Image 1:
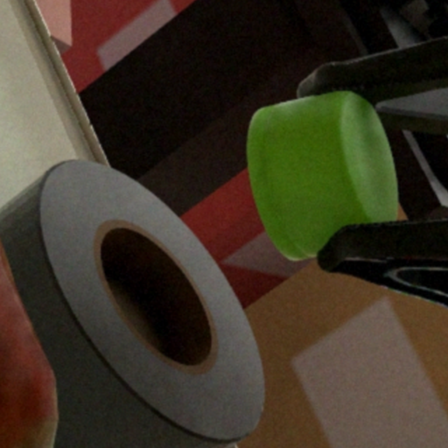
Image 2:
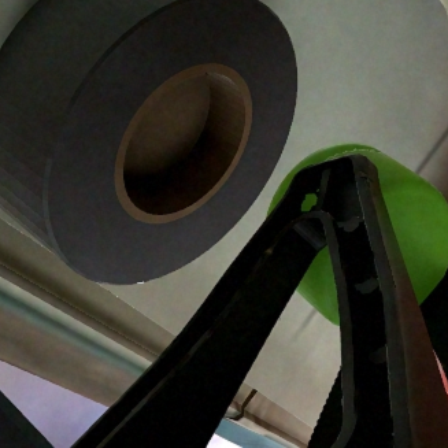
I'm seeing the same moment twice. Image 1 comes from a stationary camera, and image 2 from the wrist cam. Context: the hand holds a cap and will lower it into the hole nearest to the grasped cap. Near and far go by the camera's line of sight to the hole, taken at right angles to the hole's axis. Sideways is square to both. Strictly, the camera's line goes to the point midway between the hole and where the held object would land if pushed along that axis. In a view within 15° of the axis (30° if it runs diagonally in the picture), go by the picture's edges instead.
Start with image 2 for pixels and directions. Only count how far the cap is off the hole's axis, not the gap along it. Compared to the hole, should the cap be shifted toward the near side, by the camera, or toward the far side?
Toward the near side, 2.8 mm.
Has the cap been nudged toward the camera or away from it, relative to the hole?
Away from it
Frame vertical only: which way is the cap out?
Toward the top
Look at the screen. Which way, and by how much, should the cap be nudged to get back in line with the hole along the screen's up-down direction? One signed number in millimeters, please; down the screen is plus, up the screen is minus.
+3.8 mm
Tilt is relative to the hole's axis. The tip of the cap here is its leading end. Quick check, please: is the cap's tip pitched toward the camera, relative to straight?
No
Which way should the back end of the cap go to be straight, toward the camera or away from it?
Away from the camera, by 21°.
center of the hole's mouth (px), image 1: (157, 295)
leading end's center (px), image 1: (278, 184)
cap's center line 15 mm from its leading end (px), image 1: (352, 167)
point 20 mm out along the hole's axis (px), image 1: (232, 241)
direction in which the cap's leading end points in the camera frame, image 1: [-0.89, 0.21, 0.40]
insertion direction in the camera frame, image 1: [-0.74, 0.55, 0.39]
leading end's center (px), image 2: (334, 215)
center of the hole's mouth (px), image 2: (188, 145)
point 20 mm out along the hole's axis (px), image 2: (256, 189)
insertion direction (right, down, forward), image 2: [-0.75, -0.41, 0.51]
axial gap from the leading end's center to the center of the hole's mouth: 36.0 mm
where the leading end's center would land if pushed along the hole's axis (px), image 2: (205, 134)
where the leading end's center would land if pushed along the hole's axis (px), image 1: (141, 284)
